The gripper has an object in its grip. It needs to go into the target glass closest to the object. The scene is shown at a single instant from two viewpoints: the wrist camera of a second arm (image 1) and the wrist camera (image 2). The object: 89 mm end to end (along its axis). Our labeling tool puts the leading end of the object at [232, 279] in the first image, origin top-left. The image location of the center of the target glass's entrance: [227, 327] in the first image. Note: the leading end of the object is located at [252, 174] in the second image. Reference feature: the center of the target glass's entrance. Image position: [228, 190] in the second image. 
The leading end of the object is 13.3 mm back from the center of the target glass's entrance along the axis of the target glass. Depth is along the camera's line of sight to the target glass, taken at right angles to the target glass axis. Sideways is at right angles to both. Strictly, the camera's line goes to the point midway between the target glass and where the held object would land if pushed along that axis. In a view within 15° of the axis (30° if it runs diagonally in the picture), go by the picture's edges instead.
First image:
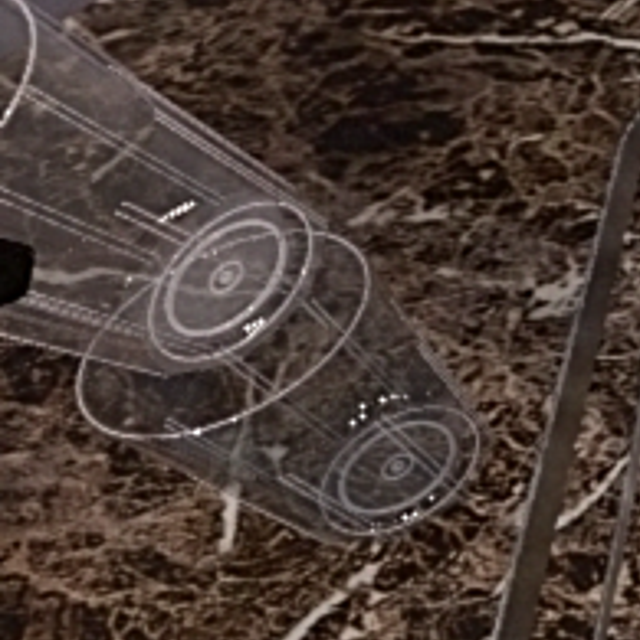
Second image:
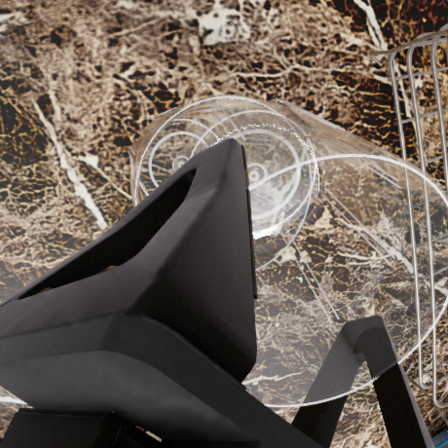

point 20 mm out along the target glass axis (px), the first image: [178, 287]
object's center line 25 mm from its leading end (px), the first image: [149, 242]
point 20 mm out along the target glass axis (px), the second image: [244, 199]
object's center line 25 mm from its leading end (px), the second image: [268, 199]
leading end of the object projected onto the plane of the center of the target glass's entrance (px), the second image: [241, 169]
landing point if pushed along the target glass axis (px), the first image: [262, 305]
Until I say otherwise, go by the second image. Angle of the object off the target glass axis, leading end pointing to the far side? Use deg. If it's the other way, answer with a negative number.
1
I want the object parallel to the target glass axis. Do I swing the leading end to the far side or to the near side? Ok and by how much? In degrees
1 degree to the near side
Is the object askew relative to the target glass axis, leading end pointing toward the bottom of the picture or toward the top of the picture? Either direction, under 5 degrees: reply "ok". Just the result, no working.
up
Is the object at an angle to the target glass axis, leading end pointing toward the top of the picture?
yes
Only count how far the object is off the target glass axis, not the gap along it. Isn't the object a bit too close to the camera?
No
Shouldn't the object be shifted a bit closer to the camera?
Yes
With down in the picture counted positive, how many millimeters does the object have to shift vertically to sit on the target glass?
10.9 mm
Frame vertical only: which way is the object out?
Toward the top
